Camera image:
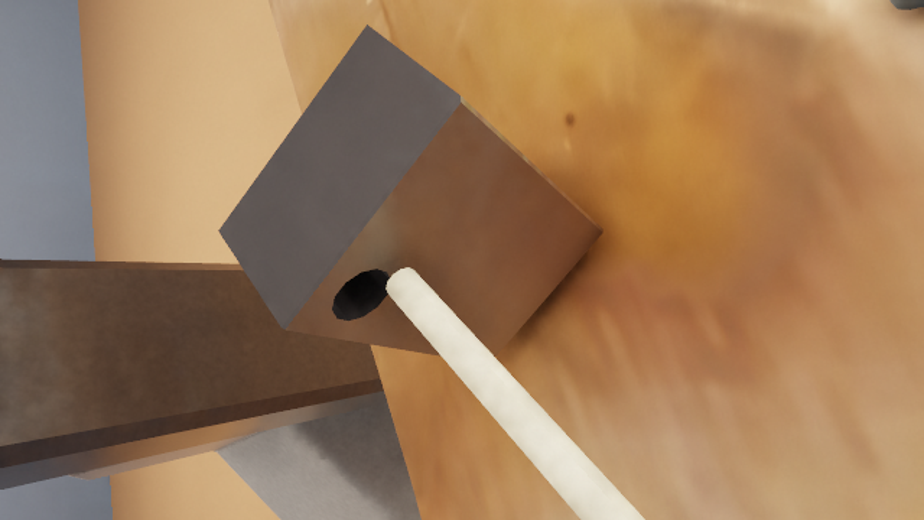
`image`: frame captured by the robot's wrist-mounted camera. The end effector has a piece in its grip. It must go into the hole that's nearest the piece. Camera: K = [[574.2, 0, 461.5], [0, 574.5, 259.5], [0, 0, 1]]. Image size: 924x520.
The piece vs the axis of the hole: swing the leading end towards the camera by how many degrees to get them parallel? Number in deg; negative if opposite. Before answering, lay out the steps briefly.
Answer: If it were straight, the piece would be seen about 56° from end-on
It's seen about 55° from end-on
Its tail end leans 56 - 55 = 1° towards the camera, so its leading end points away from the camera
Answer: 1
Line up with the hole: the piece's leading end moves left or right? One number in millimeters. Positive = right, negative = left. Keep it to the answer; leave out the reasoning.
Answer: -5.2
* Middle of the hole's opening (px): [362, 295]
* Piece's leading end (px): [400, 281]
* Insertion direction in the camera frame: [-0.60, -0.61, 0.52]
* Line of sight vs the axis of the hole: 55°
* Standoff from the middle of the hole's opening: 2.4 mm
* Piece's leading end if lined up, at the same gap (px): [371, 306]
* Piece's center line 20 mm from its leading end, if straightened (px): [492, 386]
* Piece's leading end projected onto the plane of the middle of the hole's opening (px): [391, 270]
